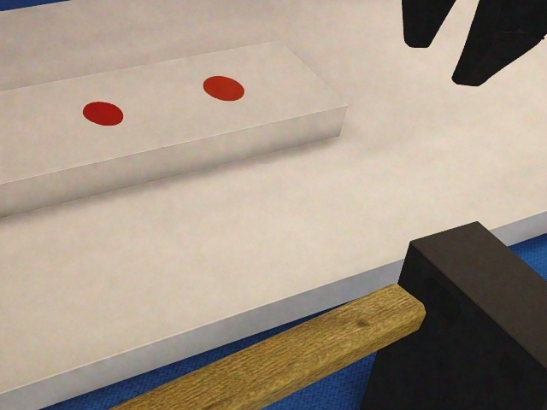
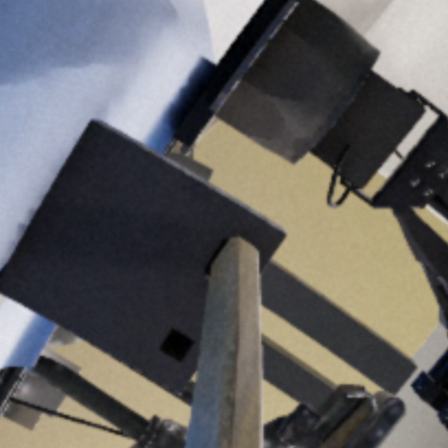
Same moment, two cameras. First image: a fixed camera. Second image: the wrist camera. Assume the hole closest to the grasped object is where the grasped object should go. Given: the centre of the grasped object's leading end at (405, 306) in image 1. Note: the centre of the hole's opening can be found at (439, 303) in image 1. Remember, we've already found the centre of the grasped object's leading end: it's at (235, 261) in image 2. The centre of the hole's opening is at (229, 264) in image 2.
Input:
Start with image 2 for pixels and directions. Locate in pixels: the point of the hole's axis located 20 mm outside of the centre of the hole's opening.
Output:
(230, 273)
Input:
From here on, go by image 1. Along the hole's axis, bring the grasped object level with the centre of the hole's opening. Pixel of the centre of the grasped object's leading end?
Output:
(432, 297)
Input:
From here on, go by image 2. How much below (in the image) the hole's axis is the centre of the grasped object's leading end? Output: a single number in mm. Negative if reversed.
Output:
-3.0
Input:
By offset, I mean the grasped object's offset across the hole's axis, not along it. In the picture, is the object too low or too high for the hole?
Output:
It's too high in the picture.
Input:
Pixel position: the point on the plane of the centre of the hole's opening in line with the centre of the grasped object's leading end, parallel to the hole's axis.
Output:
(234, 256)
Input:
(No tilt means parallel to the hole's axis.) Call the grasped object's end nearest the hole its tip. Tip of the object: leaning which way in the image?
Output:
Right
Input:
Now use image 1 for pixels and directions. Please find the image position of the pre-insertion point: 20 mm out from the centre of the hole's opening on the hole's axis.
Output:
(392, 319)
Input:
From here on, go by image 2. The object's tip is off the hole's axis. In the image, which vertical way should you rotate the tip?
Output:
Down
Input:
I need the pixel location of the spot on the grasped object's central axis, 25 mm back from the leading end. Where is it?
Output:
(233, 283)
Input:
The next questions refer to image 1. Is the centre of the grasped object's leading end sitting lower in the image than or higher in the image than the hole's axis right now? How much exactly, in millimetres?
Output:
Higher, 2.6 mm
